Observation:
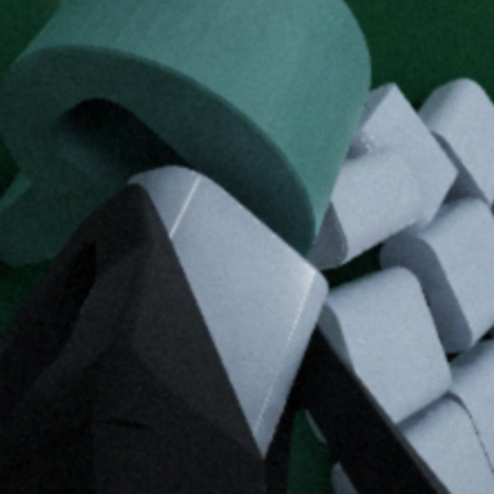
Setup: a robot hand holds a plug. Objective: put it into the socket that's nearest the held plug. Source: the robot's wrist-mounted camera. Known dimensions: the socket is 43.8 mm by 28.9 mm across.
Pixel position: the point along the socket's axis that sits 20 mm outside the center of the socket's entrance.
(98, 262)

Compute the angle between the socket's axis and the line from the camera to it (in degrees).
60

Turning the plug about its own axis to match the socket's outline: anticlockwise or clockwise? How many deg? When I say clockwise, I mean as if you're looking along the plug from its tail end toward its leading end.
3 degrees anticlockwise

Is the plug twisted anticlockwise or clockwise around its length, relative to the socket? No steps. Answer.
clockwise

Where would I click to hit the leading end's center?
(228, 232)

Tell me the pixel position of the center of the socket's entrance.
(146, 180)

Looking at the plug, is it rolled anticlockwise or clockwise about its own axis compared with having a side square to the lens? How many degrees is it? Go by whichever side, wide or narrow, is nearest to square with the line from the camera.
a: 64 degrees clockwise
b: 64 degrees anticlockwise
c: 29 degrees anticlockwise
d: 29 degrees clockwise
d

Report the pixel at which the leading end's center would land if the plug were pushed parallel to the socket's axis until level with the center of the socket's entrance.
(236, 215)

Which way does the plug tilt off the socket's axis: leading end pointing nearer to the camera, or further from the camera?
nearer

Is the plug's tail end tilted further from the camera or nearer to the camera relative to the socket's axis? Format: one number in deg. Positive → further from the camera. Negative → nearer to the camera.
8

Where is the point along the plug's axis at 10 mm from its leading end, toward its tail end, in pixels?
(206, 278)
